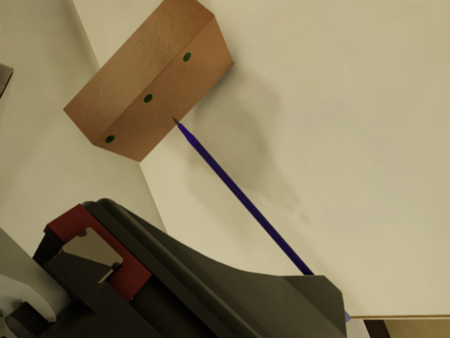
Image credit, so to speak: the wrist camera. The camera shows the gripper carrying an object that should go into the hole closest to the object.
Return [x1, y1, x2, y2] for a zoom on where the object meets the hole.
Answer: [140, 60, 240, 160]
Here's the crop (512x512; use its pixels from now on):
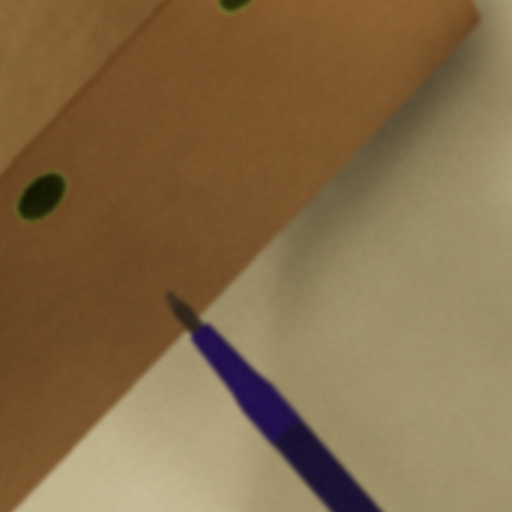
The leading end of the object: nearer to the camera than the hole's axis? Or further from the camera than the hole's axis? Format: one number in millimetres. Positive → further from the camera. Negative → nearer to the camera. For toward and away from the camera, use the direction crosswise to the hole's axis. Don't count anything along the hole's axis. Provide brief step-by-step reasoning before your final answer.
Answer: Leading end at (166, 293), hole at (41, 197)
Gap along the axis ≈ 13.2 mm
Pushed straight in, it lands at (86, 213)
Its miss has a component of 42.9 px further from the camera
Scale that way ≈ 5.76 px/mm
Offset = 42.9 / 5.76 = 7.4 mm
Answer: 7.4
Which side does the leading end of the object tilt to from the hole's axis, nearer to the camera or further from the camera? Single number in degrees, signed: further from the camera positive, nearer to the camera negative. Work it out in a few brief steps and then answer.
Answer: If it were straight, the object would be seen about 60° from end-on
It's seen about 70° from end-on
Its back end leans 70 - 60 = 10° further from the camera, so its leading end points nearer to the camera
Answer: -10
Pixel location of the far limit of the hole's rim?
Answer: (54, 209)
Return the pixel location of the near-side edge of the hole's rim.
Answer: (29, 184)
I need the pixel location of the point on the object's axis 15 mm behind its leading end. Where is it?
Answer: (260, 401)
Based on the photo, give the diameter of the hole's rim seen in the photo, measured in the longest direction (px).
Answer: 57
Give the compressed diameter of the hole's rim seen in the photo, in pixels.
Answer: 34
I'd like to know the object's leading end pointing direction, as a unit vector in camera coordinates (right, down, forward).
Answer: [-0.65, -0.75, 0.11]
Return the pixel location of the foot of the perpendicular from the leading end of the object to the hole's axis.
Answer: (124, 280)
